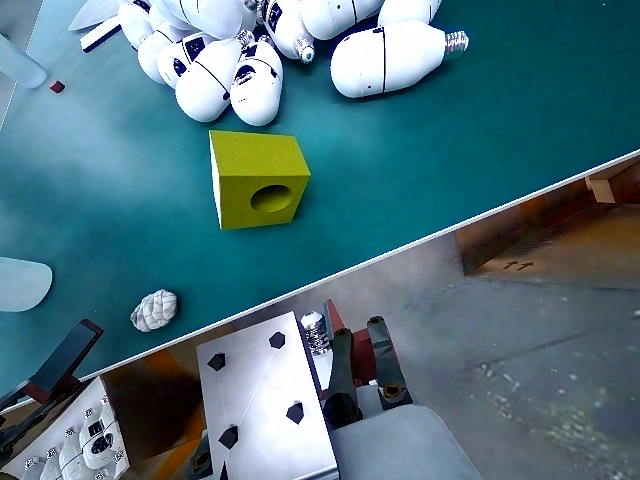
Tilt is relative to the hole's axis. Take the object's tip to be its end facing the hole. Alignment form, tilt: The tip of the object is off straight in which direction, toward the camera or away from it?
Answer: The tip is off straight by 22° toward the camera.
